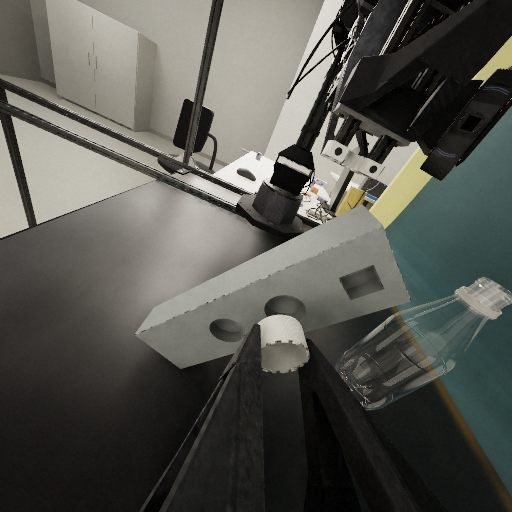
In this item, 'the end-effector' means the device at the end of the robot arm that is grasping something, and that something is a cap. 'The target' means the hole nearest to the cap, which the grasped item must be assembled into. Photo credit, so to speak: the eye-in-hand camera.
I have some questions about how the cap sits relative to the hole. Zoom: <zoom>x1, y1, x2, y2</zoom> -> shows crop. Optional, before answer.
<zoom>190, 270, 330, 410</zoom>
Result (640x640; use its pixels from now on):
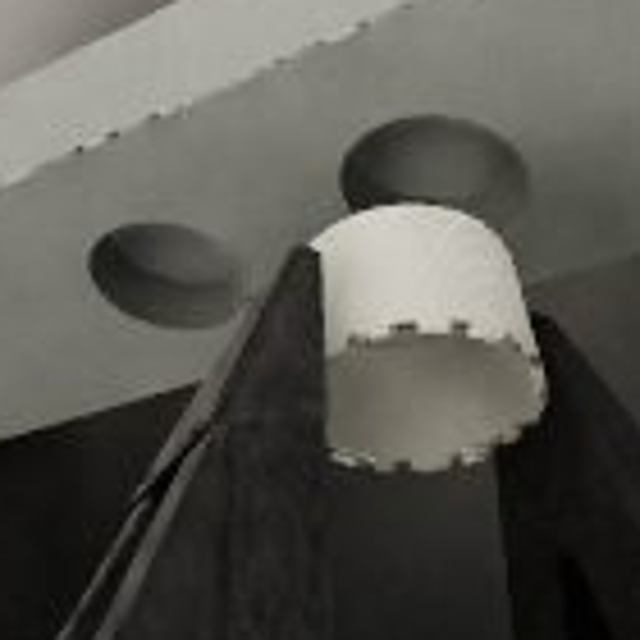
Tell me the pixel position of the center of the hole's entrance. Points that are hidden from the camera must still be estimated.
(433, 185)
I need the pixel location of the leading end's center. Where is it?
(401, 275)
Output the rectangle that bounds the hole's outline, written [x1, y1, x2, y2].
[340, 115, 530, 248]
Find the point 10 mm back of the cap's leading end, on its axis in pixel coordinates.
(411, 341)
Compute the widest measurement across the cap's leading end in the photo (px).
218
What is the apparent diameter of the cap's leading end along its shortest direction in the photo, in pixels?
141
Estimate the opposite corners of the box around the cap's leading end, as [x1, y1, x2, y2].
[293, 199, 510, 341]
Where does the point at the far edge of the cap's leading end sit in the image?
(401, 341)
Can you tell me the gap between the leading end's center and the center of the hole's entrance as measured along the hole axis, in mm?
25.6
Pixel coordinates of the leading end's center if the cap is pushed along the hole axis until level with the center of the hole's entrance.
(405, 139)
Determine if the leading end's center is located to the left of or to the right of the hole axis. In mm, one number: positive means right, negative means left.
-4.6
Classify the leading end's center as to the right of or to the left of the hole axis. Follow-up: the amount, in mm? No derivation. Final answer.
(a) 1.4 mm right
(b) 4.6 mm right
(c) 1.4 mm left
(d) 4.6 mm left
d
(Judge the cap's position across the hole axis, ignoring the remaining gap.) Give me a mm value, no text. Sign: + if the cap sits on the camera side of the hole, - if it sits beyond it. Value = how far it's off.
10.1
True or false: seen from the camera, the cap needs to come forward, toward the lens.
False
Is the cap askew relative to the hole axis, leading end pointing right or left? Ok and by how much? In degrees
9° left
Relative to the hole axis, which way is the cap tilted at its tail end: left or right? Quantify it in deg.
9° right
